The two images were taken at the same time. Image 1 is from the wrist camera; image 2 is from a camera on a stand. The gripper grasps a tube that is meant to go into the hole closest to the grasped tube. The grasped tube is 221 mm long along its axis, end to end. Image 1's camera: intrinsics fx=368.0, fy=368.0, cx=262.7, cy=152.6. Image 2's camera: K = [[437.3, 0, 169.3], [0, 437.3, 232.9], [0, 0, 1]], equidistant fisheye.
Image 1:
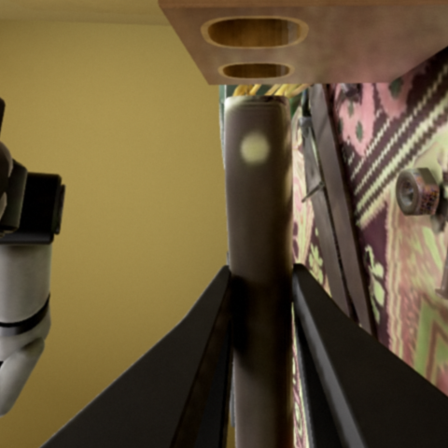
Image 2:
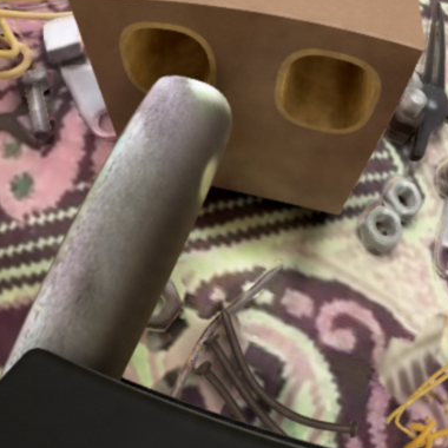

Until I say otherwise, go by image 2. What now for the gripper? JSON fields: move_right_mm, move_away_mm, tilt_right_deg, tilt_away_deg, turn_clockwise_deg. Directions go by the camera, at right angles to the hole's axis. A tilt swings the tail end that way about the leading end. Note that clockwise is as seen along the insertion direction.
{"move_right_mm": -7.7, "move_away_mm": 2.4, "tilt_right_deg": 6, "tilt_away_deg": -3, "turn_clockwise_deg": 0}

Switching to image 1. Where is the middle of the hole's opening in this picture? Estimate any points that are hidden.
[256, 71]

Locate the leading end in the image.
[257, 96]

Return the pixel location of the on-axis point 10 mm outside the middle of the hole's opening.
[256, 103]

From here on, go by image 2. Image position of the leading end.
[194, 107]

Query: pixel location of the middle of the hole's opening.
[167, 65]

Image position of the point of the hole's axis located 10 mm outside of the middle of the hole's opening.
[152, 102]

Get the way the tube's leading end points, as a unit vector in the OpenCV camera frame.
[0.40, -0.87, 0.31]

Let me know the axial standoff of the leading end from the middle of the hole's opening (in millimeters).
9 mm

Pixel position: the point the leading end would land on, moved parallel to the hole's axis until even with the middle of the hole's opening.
[206, 72]

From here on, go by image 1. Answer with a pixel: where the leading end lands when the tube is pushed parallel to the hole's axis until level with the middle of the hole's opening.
[256, 64]

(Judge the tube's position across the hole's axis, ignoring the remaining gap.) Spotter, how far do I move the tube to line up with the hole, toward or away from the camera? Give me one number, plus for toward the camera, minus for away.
-8 mm

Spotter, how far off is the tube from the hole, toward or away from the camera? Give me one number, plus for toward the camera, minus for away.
+8 mm
